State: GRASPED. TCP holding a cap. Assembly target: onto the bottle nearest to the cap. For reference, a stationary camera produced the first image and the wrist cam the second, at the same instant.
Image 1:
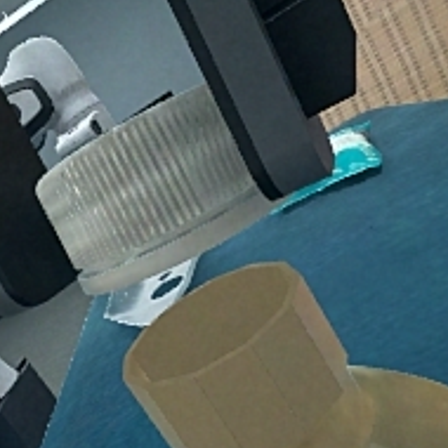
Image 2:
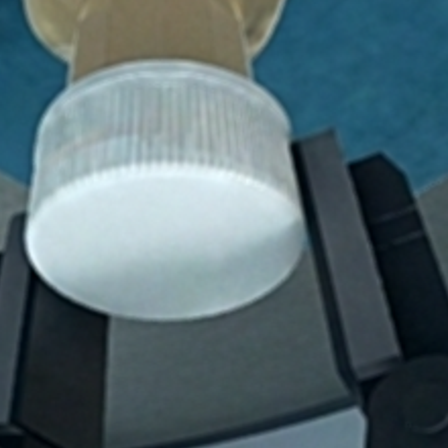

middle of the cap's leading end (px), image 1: [188, 237]
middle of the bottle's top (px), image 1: [205, 318]
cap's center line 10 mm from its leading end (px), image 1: [160, 182]
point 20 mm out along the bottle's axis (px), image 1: [138, 214]
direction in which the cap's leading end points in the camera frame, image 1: [0.47, 0.87, 0.13]
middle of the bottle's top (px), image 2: [160, 120]
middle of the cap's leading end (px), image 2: [164, 156]
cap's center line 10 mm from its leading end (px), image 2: [165, 208]
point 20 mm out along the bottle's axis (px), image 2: [162, 223]
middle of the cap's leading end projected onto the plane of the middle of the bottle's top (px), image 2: [163, 96]
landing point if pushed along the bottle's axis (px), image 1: [225, 296]
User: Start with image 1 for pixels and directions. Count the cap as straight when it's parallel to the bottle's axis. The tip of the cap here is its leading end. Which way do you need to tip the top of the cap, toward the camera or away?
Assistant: toward
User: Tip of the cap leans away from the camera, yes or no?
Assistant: No
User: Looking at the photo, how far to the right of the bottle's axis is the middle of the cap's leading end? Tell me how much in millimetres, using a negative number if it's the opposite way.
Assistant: +5
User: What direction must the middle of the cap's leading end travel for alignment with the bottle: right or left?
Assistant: left
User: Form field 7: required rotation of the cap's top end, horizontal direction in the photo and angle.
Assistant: Left, 5°
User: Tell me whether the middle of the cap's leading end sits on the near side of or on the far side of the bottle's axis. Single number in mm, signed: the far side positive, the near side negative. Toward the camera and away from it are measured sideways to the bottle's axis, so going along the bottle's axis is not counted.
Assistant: +4
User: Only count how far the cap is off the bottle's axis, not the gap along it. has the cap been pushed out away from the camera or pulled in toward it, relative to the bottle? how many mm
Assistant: pushed out away from the camera, 4 mm
